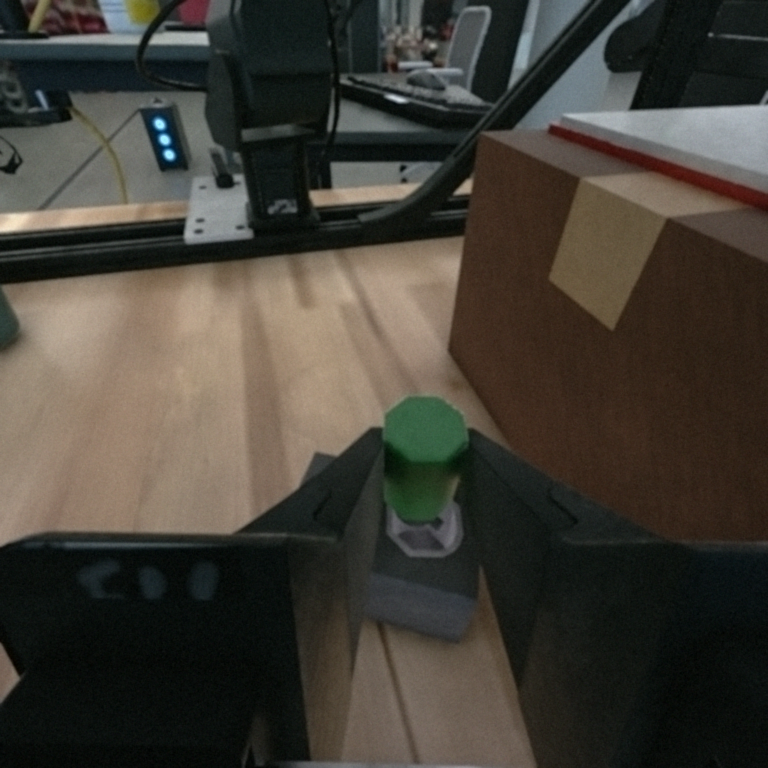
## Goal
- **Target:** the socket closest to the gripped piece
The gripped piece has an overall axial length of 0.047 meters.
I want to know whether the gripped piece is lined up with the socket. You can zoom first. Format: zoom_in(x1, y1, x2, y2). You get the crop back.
zoom_in(270, 340, 540, 610)
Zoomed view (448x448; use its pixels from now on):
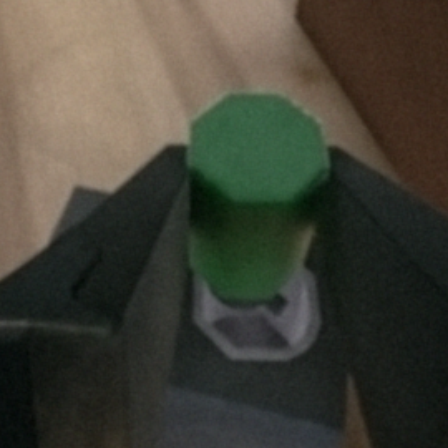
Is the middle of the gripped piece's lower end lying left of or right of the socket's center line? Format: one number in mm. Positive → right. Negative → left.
-3.4
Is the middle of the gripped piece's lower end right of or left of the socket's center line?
left
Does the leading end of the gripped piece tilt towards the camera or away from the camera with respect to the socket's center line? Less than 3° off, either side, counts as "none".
away
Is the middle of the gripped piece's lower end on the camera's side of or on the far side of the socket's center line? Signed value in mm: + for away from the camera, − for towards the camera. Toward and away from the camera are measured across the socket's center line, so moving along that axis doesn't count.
1.5
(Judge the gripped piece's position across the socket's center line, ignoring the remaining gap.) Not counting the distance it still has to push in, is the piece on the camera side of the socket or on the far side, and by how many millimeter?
On the far side, 1.5 mm.
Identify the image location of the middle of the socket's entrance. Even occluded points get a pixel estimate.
(255, 297)
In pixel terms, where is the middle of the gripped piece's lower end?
(240, 279)
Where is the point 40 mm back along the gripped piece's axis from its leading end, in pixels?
(254, 167)
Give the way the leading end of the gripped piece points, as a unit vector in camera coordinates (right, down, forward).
[0.00, 0.66, 0.75]
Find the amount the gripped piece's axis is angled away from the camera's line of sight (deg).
24°
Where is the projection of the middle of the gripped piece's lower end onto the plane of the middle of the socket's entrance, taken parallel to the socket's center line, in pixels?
(239, 288)
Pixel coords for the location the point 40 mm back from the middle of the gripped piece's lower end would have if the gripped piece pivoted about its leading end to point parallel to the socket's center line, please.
(256, 146)
